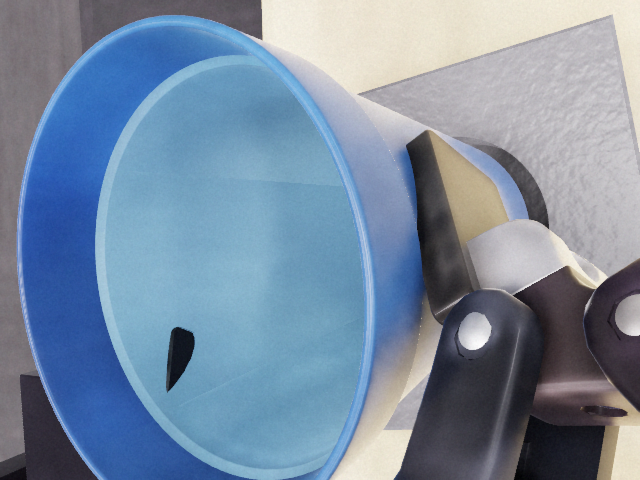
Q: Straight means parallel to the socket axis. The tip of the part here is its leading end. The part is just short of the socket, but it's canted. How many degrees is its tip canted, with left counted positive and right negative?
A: -8°
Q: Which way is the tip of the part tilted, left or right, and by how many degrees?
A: Right, 8 degrees
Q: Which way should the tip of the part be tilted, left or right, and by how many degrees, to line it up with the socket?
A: Left, 8 degrees
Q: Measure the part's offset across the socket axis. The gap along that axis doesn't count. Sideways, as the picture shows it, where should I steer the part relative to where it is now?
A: Further left
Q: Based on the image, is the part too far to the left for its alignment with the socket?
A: No
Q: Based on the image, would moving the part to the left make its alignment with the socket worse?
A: No
